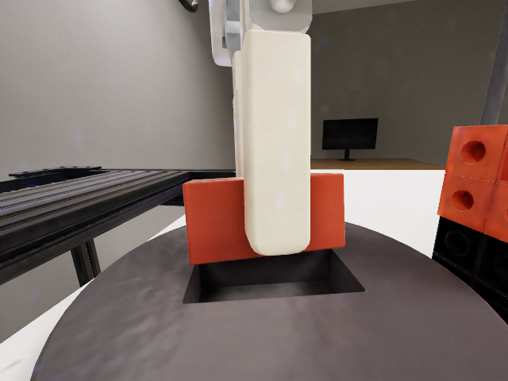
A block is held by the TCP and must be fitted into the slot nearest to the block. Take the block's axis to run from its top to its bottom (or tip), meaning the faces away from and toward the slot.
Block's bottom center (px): [264, 243]
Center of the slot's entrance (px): [269, 270]
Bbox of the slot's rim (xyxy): [180, 247, 366, 304]
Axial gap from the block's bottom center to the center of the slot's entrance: 5.6 mm
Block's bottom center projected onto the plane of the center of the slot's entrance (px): [264, 255]
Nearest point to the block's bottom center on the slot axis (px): [269, 257]

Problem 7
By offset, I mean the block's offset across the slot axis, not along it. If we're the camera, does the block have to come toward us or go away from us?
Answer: toward us

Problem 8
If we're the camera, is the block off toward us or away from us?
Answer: away from us

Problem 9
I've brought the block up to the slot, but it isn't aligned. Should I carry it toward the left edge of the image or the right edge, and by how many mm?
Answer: The right edge, 2.3 mm

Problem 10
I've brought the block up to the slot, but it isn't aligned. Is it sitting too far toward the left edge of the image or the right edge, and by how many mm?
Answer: The left edge, 2.3 mm

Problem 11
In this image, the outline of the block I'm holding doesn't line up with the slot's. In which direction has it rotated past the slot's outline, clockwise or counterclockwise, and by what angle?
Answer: Counterclockwise, 6°.

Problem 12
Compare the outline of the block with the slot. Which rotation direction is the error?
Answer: Counterclockwise

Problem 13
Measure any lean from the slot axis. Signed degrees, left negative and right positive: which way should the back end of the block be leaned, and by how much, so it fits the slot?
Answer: +2°

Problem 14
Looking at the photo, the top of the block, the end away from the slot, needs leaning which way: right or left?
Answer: right

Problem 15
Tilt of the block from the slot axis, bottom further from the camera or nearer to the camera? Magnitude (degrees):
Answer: 9° nearer

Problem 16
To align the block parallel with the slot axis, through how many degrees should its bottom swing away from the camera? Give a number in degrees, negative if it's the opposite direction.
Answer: 9
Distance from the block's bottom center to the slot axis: 11.4 mm
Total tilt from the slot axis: 9°
